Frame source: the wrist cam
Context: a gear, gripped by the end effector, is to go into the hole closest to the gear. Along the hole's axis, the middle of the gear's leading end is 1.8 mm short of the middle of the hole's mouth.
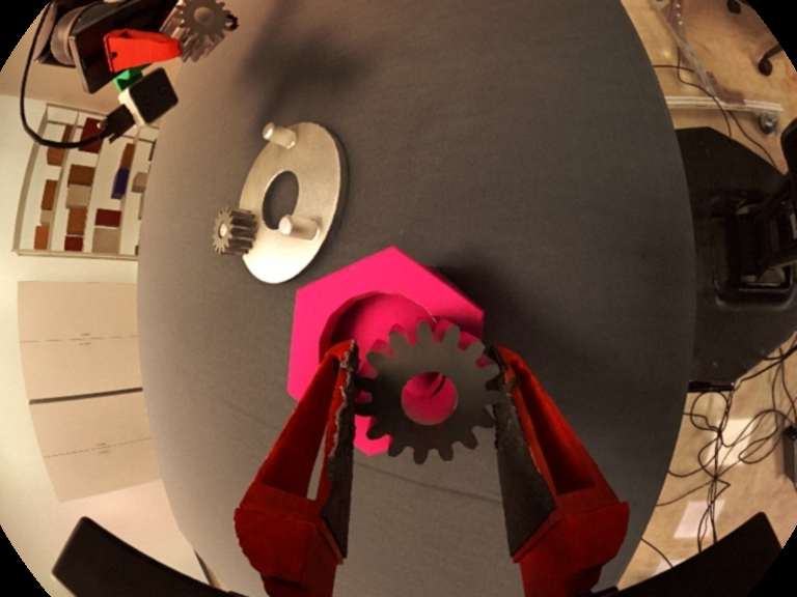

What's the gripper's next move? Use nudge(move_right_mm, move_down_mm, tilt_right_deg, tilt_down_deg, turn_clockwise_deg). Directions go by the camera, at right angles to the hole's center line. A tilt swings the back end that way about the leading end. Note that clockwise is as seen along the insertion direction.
nudge(-15.6, -7.0, -3, -2, 0)
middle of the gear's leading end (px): (424, 376)
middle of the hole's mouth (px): (380, 355)
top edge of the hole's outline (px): (380, 290)
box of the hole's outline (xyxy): [318, 291, 446, 417]
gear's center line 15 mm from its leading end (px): (426, 388)
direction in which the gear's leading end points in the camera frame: [0.02, 0.01, 1.00]
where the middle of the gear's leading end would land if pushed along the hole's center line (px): (424, 375)
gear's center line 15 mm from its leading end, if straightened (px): (424, 386)
